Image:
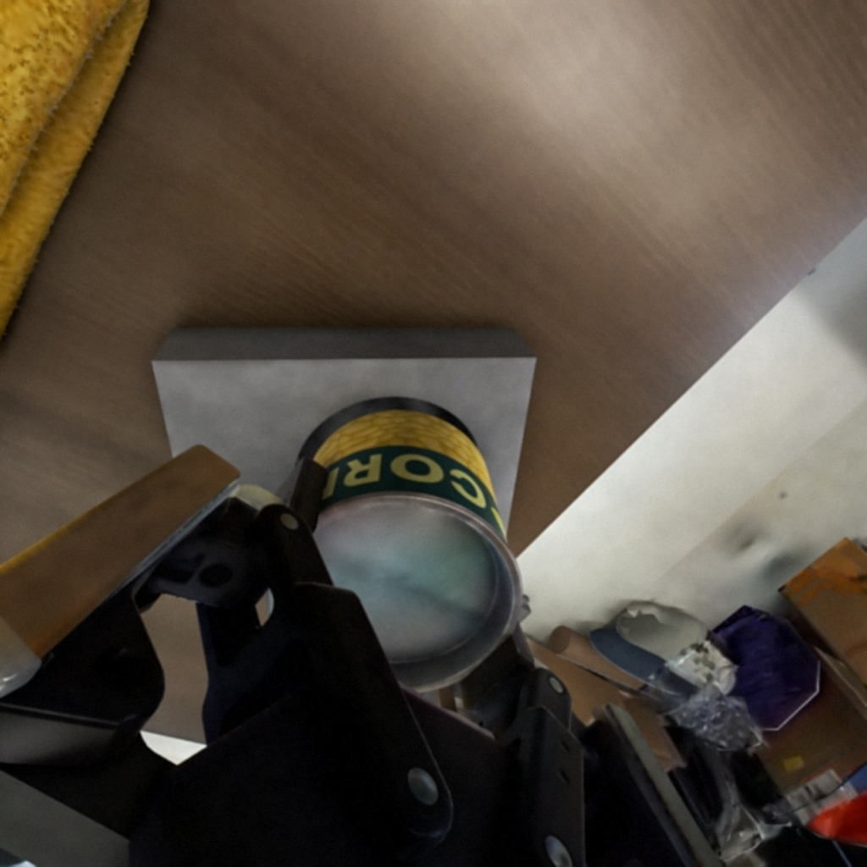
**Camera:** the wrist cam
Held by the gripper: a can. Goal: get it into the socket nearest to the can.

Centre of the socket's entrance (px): [390, 480]
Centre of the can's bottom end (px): [399, 493]
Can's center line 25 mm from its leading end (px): [397, 535]
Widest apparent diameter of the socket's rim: 189 px
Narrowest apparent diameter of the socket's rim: 152 px
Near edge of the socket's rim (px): [375, 398]
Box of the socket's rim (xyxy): [293, 396, 481, 550]
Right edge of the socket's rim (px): [481, 463]
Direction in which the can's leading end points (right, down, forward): [-0.04, -0.41, 0.91]
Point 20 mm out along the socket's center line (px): [395, 515]
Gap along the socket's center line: 7 mm
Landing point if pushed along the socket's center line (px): [396, 481]

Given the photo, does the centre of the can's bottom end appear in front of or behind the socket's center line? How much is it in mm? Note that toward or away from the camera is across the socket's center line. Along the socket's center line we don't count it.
1 mm behind

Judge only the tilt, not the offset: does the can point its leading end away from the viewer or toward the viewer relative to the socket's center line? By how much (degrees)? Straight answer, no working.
8 degrees away
